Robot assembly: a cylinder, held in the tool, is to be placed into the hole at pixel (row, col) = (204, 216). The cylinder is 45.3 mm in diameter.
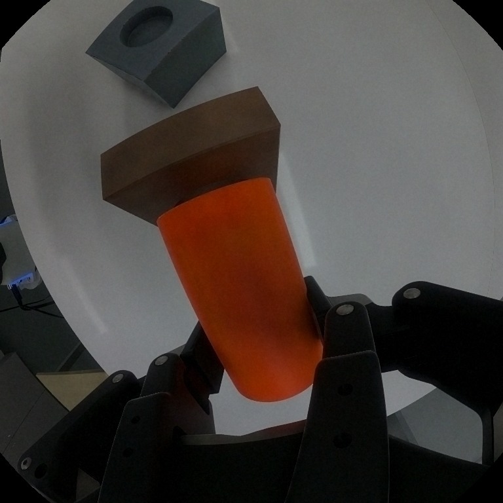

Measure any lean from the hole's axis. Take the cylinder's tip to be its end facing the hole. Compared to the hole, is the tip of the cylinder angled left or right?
Left.

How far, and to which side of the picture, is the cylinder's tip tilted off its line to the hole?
2.2° to the left

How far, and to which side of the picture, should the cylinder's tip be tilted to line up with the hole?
2.2° to the right

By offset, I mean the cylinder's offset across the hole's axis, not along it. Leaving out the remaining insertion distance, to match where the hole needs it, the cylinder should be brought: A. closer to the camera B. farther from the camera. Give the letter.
B

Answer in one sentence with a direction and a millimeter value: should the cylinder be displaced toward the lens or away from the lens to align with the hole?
It should be displaced 28 mm away from the lens.

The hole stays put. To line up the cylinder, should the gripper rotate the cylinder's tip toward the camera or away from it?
Rotate the tip 18.0° away from the camera.

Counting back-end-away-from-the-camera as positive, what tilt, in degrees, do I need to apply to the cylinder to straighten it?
-18.0 degrees

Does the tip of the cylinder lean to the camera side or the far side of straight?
It leans to the camera side, by 18.0°.

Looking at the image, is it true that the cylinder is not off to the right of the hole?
Yes

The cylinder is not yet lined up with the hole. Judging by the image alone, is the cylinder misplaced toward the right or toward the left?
Toward the left
